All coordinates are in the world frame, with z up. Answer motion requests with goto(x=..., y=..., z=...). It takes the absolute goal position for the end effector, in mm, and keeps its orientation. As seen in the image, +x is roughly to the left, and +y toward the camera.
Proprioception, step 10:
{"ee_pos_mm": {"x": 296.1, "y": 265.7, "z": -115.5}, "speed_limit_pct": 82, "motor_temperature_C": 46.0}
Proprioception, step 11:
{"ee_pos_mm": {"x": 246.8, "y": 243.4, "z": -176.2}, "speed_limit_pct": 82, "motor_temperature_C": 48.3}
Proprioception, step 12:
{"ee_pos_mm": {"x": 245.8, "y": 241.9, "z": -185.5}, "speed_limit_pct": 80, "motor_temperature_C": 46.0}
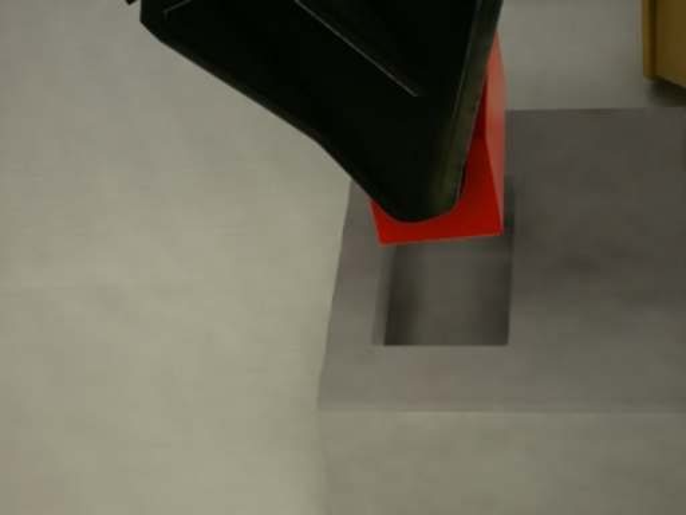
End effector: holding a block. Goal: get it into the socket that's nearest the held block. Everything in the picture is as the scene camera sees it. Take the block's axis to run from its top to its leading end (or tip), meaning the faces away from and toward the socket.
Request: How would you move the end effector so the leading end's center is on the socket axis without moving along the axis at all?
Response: goto(x=246.3, y=250.2, z=-185.5)
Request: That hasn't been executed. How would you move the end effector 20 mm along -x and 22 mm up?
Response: goto(x=225.8, y=241.9, z=-163.5)
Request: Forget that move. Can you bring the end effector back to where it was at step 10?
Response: goto(x=296.1, y=265.7, z=-115.5)
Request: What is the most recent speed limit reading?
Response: 80%
